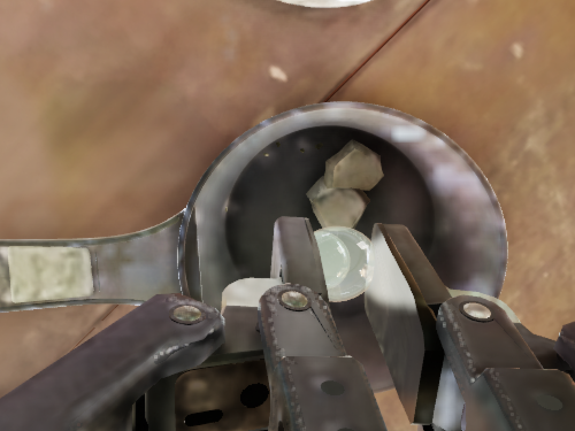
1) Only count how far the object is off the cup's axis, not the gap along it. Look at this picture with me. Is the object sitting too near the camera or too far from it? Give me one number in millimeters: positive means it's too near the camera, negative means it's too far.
+10.3 mm

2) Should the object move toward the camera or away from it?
away

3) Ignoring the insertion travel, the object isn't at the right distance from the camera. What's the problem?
It's too close to the camera.

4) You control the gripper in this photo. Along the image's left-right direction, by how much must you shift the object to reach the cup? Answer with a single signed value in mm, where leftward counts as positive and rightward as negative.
-1.4 mm

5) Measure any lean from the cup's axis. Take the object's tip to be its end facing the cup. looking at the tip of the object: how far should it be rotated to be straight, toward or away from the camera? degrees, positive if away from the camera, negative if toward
+19°

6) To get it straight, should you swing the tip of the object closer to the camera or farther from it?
farther

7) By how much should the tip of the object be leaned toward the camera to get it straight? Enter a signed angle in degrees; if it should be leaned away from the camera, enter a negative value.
-19°
